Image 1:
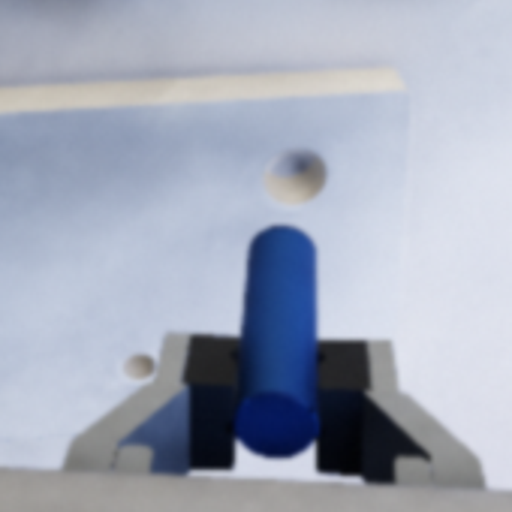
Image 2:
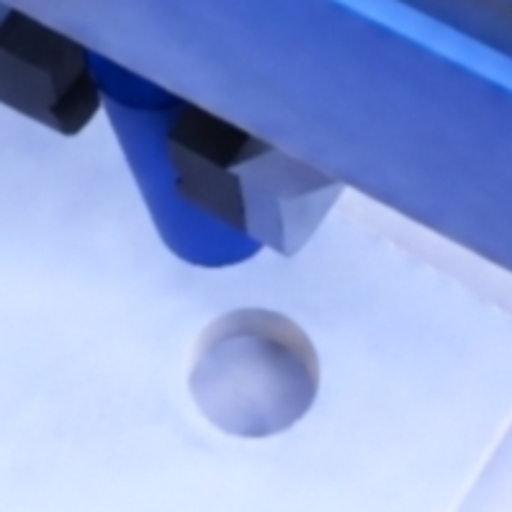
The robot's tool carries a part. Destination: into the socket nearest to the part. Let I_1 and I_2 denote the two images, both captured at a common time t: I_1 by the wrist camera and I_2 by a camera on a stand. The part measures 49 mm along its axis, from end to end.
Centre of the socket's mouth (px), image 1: [295, 177]
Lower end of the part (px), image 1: [282, 253]
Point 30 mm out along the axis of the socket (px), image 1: [314, 246]
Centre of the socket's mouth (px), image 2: [251, 372]
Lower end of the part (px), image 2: [217, 208]
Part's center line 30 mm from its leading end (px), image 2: [180, 111]
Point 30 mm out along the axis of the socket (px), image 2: [255, 310]
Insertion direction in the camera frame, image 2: [0.05, 0.27, 0.96]
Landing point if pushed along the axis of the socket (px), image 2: [215, 297]
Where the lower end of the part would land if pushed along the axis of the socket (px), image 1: [260, 159]
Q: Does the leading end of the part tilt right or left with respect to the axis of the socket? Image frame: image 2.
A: Right
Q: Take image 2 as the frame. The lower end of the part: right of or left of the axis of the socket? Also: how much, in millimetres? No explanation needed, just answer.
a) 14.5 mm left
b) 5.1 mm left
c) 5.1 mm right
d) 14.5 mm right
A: b
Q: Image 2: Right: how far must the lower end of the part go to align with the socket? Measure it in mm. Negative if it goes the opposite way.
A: 5.1
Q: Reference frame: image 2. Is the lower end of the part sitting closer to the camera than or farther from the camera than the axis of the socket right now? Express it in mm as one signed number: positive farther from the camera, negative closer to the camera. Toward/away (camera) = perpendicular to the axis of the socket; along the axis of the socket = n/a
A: 9.9
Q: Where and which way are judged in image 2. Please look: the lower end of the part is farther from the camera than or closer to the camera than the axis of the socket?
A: Farther
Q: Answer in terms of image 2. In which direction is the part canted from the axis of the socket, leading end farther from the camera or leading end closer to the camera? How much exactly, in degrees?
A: Closer, 4 deg
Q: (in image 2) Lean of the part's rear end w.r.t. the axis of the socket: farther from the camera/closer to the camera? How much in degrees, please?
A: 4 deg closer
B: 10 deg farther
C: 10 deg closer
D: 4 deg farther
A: D
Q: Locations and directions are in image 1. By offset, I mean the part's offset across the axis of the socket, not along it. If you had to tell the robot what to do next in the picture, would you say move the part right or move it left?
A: I'd say move it right.
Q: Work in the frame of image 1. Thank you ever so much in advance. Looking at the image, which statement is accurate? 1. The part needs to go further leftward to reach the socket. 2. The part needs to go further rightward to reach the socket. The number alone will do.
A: 2
